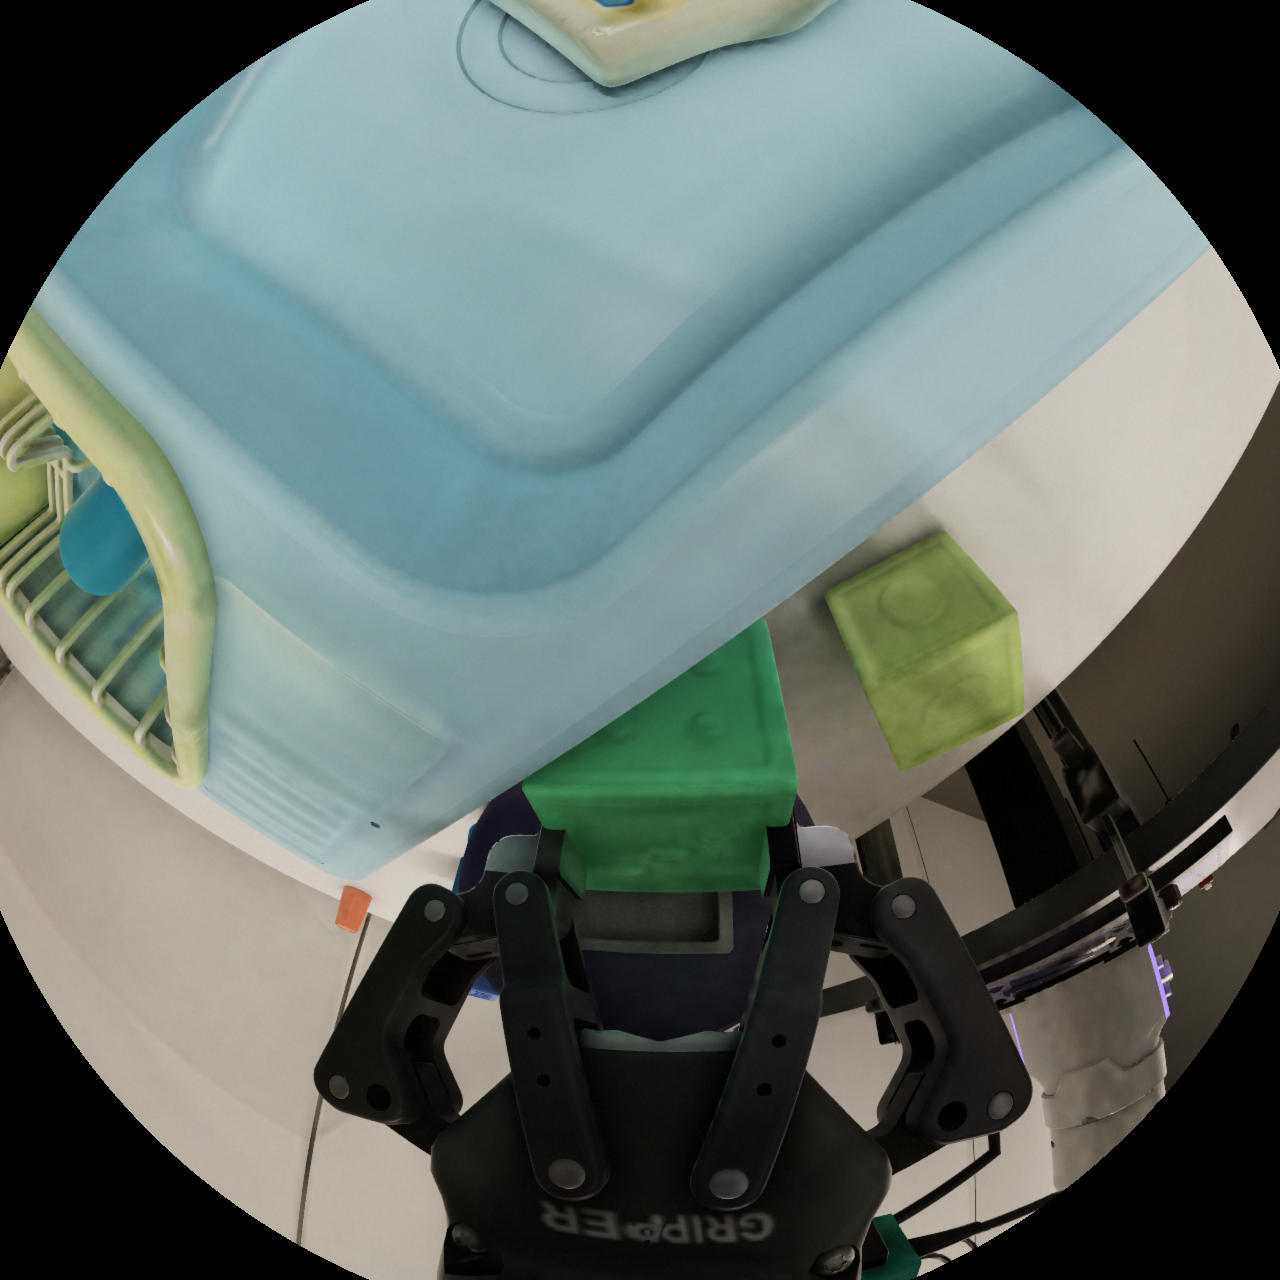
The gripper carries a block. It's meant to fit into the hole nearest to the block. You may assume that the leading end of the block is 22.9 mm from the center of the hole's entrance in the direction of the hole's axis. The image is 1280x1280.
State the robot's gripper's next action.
Move the block 16.2 mm left and 4.1 mm closer to the camera. Then guide it straight in.
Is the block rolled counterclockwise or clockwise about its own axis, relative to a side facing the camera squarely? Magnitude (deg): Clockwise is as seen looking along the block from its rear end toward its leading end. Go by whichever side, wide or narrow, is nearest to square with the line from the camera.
clockwise, 6 degrees
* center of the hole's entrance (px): [635, 864]
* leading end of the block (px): [678, 814]
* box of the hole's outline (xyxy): [543, 795, 720, 941]
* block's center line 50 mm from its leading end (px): [666, 702]
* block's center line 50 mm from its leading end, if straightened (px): [669, 704]
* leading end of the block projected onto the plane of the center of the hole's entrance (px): [680, 846]
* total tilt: 1 degree
